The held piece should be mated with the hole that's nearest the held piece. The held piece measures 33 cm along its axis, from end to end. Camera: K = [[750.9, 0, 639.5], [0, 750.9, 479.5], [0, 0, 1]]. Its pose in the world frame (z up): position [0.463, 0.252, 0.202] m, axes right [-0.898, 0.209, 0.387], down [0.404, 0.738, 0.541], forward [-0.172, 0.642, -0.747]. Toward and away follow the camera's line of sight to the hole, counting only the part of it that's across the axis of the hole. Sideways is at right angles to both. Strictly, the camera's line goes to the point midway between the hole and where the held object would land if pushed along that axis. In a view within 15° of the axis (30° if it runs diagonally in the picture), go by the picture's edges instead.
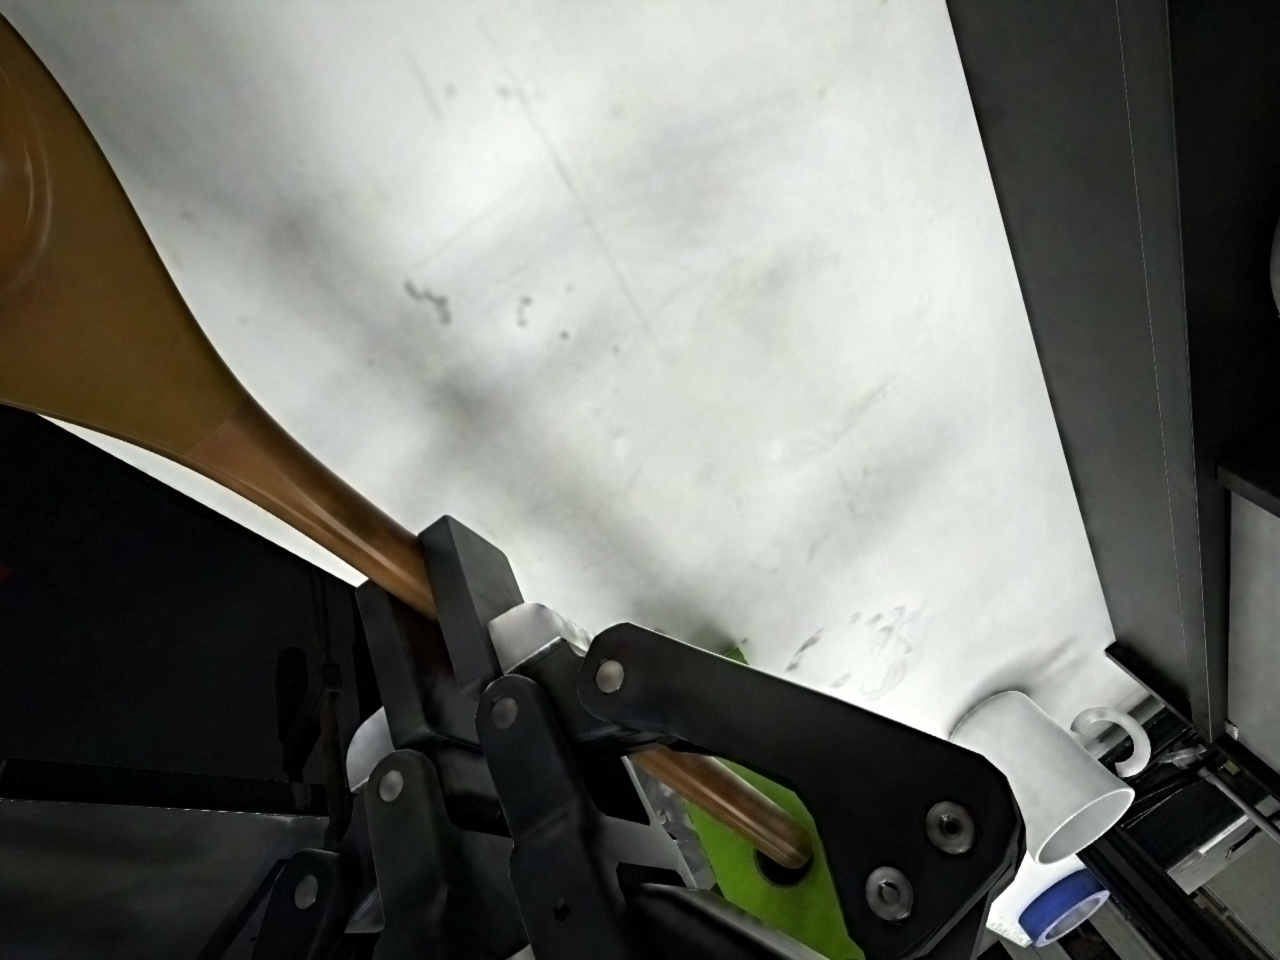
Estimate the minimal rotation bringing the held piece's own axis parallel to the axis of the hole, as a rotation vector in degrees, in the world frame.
[-1, 0, -11]

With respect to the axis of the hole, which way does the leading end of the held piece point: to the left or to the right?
Right

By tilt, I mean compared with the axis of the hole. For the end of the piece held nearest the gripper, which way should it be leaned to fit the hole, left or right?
right

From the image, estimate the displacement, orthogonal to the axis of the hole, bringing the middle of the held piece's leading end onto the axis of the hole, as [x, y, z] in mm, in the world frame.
[5.0, 0.7, -1.0]

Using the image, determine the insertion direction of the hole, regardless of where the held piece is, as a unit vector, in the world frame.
[-0.14, 0.99, 0.00]

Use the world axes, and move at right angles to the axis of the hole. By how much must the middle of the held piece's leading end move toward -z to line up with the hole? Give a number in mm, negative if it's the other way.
1.0
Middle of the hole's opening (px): [782, 854]
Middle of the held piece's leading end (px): [793, 845]
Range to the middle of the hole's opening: 31.6 cm
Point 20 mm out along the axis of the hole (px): [771, 835]
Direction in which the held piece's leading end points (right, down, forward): [0.50, 0.58, 0.64]
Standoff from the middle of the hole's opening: 4.4 mm
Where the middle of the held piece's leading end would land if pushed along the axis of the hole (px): [795, 849]
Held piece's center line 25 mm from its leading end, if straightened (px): [779, 820]
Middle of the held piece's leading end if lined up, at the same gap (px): [780, 850]
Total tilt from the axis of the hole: 11°
